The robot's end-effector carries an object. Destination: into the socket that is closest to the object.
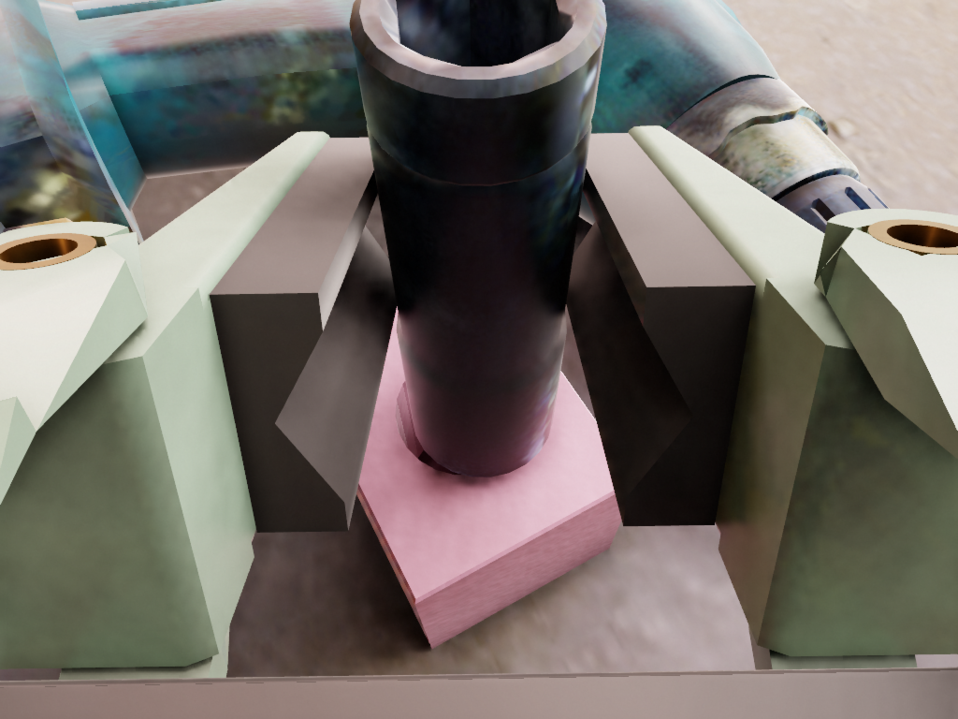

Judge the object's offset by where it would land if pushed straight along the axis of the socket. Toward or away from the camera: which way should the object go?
Away from the camera
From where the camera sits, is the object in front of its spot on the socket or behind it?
in front
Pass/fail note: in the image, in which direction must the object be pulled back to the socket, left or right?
Left
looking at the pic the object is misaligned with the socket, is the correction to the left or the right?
to the left
